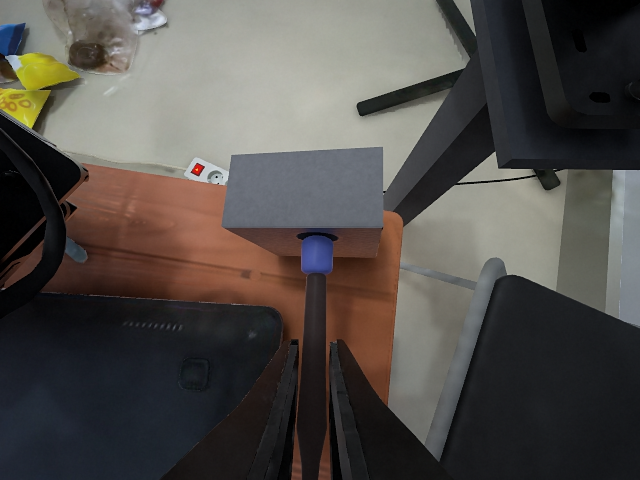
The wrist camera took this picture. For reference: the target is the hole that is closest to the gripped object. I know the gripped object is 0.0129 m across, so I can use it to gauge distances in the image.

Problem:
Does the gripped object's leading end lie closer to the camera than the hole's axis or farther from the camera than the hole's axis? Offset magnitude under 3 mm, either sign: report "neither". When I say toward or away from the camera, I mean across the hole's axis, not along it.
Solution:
neither
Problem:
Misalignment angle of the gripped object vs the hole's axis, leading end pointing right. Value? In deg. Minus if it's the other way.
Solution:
-1
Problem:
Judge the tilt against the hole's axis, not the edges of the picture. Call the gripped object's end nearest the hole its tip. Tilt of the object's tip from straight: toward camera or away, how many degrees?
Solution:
Away, 5°
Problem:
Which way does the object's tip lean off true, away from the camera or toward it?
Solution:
Away
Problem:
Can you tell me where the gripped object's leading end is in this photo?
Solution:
(317, 238)
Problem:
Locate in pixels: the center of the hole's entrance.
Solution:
(317, 237)
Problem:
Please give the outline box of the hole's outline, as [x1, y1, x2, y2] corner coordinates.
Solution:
[296, 232, 338, 242]
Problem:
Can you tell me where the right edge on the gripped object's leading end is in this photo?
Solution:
(332, 239)
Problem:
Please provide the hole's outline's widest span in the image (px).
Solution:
42 px
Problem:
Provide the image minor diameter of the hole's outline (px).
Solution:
10 px
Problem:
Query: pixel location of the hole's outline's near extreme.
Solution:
(317, 232)
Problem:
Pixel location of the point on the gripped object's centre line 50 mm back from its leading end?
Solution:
(313, 372)
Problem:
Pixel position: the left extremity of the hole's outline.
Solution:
(295, 236)
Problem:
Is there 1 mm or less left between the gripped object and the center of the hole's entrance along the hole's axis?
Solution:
yes
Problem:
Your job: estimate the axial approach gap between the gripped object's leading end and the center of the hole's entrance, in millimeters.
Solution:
0.3 mm
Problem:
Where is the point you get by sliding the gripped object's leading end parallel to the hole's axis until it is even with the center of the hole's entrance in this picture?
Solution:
(317, 237)
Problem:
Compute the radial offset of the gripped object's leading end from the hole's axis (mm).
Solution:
0.5 mm
